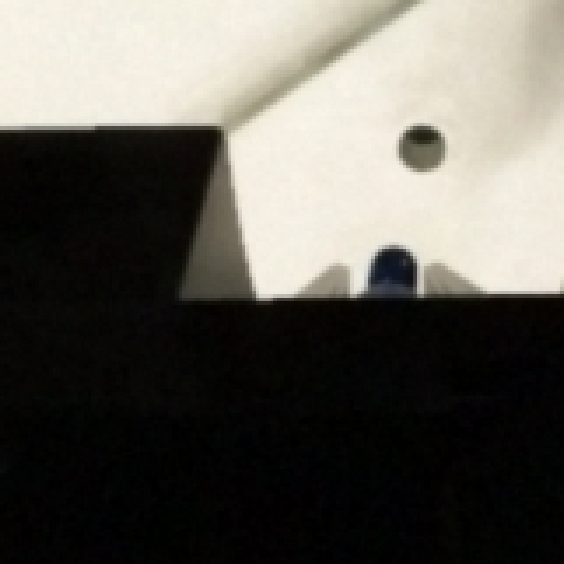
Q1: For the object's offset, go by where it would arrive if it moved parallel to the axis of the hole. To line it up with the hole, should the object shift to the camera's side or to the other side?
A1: the camera's side
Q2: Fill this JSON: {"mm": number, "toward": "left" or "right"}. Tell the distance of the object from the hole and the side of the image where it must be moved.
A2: {"mm": 4, "toward": "right"}
